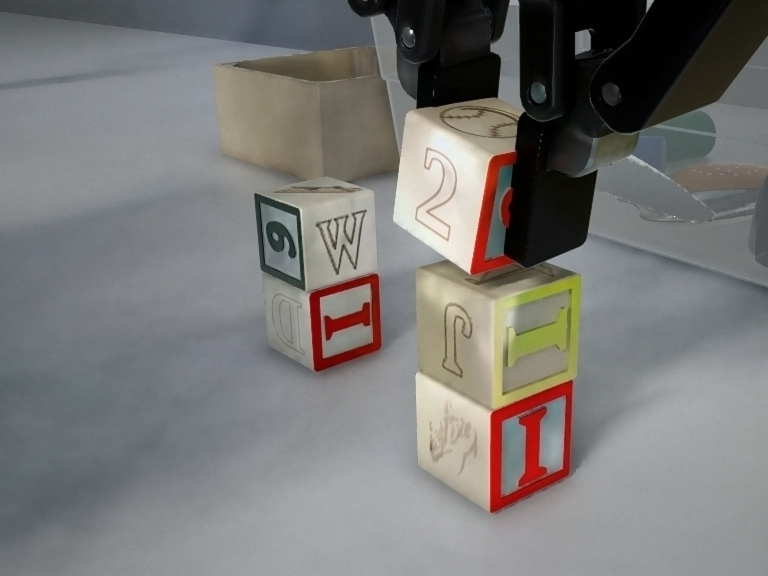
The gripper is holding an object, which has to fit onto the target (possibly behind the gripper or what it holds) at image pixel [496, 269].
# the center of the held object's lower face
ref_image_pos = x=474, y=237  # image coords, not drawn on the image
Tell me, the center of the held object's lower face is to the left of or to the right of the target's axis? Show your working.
Bottom at x=474, y=237, target at x=496, y=269
Gap along the axis ≈ 9.4 mm
Pushed straight on, it lands at x=474, y=272
Its miss has a component of 22.6 px to the left
Scale that way ≈ 3.94 px/mm
Offset = 22.6 / 3.94 = 5.7 mm
So: left
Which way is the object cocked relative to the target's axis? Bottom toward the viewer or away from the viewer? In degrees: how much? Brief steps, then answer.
If it were straight, the object would be seen about 72° from end-on
It's seen about 64° from end-on
Its rear end leans 72 - 64 = 8° toward the viewer, so its bottom points away from the viewer
So: away, 8 deg
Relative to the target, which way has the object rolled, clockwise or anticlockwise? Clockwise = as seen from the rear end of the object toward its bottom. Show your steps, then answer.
Across its bottom, its midline runs from x=436, y=212 to x=515, y=263
Matched to the target, that would run from x=437, y=212 to x=514, y=264
So it's rolled about 2° anticlockwise
So: anticlockwise
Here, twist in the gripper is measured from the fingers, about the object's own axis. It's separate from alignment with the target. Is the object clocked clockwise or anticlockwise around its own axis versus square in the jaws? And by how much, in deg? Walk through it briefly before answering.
Across its bottom, its midline runs from x=436, y=212 to x=515, y=263
Square in the fingers, that would run from x=435, y=213 to x=516, y=263
So it's rolled about 1° clockwise
So: clockwise, 1 deg
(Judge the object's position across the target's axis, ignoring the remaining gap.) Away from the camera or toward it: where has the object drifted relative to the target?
Toward it
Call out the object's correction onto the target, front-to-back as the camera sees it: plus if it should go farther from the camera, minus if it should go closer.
+2.0 mm
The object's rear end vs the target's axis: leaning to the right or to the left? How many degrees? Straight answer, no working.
right, 9 deg
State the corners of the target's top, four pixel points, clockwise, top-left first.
x=413, y=267, x=500, y=243, x=583, y=272, x=492, y=300
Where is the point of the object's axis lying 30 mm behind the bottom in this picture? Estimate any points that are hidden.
x=493, y=124
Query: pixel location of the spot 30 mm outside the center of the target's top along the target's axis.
x=497, y=154
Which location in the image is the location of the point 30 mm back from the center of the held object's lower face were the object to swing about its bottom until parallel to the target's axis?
x=474, y=117
